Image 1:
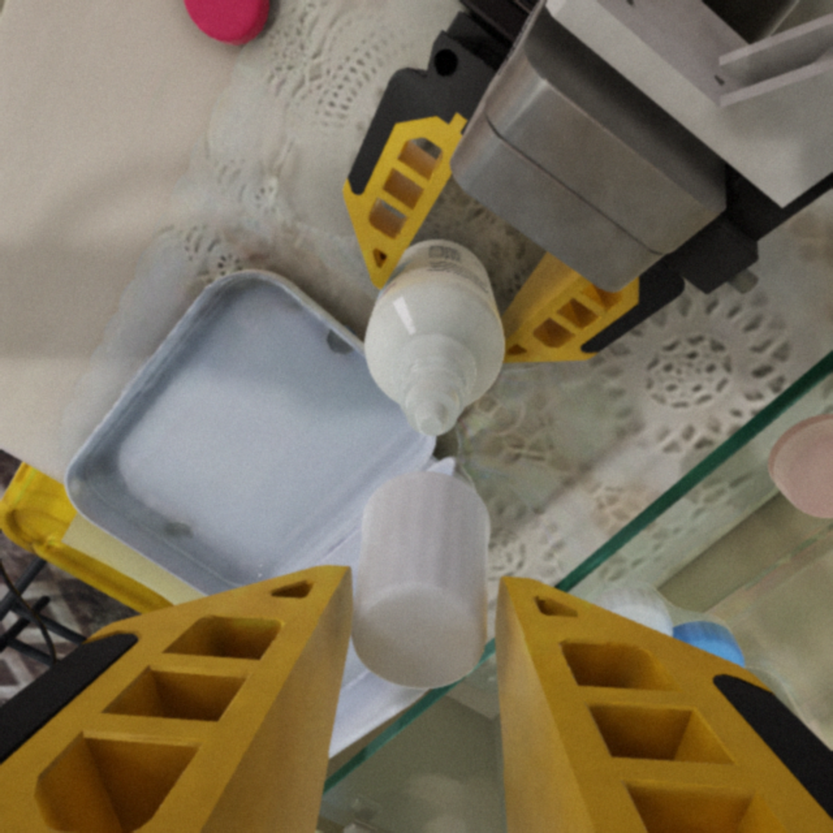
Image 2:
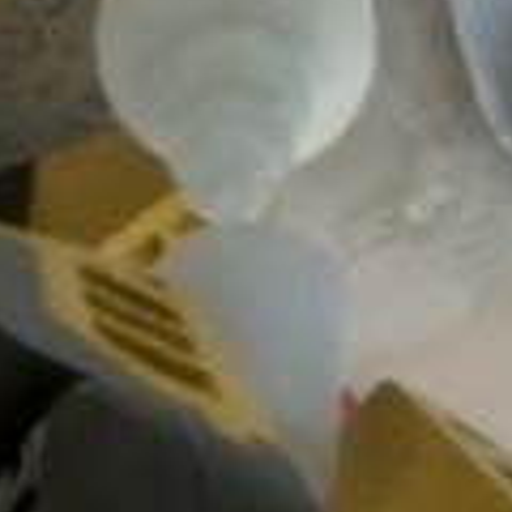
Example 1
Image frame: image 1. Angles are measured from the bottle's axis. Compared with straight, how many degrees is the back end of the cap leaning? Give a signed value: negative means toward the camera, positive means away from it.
-4°
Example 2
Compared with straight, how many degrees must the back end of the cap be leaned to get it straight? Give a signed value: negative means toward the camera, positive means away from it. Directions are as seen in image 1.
+4°
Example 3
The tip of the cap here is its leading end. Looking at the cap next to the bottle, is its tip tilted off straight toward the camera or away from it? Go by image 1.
Its tip is tilted off away from the camera.
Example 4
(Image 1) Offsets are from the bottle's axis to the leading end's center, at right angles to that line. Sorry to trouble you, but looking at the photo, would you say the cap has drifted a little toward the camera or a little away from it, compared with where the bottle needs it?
away
